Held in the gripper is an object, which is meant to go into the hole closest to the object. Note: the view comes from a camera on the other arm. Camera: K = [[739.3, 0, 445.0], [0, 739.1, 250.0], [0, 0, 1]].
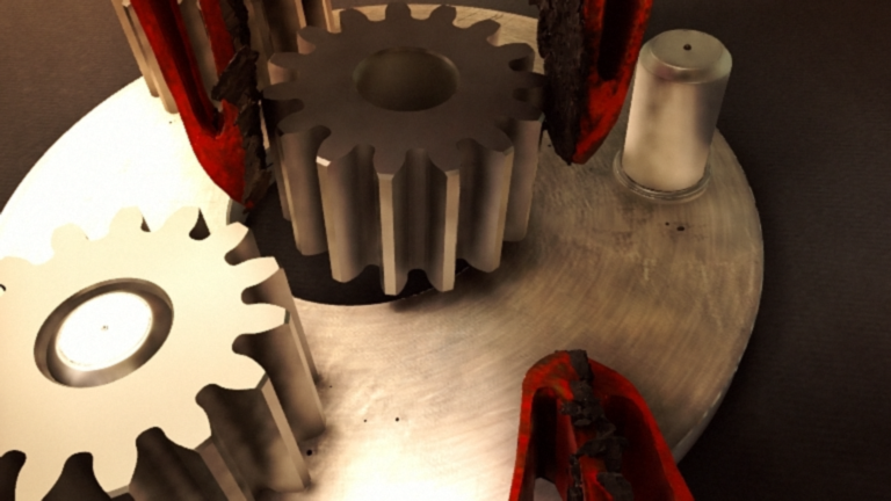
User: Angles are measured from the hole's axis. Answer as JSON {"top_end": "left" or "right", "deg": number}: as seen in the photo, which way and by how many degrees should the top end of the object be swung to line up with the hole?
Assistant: {"top_end": "left", "deg": 4}
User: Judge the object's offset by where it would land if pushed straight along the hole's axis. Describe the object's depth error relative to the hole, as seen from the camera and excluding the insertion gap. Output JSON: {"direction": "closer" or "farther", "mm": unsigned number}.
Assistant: {"direction": "closer", "mm": 7.3}
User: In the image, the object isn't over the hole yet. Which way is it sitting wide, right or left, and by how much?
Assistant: Right, 7.0 mm
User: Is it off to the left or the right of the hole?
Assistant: right
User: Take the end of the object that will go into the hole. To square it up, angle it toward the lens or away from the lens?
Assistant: Toward the lens
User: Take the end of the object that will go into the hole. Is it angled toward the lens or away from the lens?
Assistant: Away from the lens
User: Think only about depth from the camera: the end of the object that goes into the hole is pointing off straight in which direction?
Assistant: Away from the camera
